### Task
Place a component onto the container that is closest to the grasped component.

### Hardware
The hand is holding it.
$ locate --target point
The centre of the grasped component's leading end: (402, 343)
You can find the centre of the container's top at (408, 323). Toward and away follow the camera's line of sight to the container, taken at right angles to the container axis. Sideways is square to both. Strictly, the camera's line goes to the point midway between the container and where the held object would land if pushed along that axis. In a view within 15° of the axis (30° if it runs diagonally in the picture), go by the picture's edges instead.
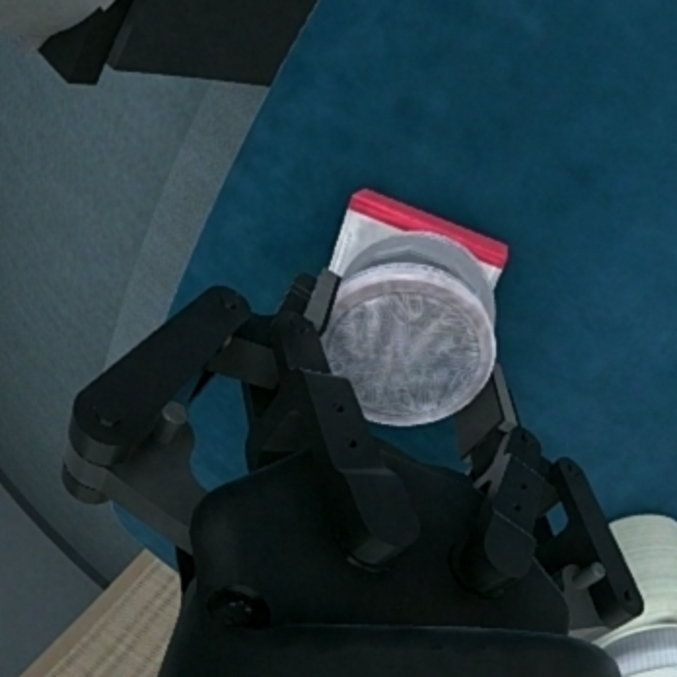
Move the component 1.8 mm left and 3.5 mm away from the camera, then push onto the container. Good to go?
Not yet. That move goes the wrong way. Swing the component's back end 14° left, pivoting on its leading end. Move the component 1.8 mm left and 3.5 mm toward the camera. Then guide it straight on.

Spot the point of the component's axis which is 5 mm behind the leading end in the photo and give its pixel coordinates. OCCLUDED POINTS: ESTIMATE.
(402, 351)

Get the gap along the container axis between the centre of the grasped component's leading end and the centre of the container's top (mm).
9.3

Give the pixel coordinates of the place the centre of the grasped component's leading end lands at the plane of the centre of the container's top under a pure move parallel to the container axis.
(408, 332)

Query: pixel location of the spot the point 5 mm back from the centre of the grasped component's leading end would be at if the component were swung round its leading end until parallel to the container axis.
(399, 350)
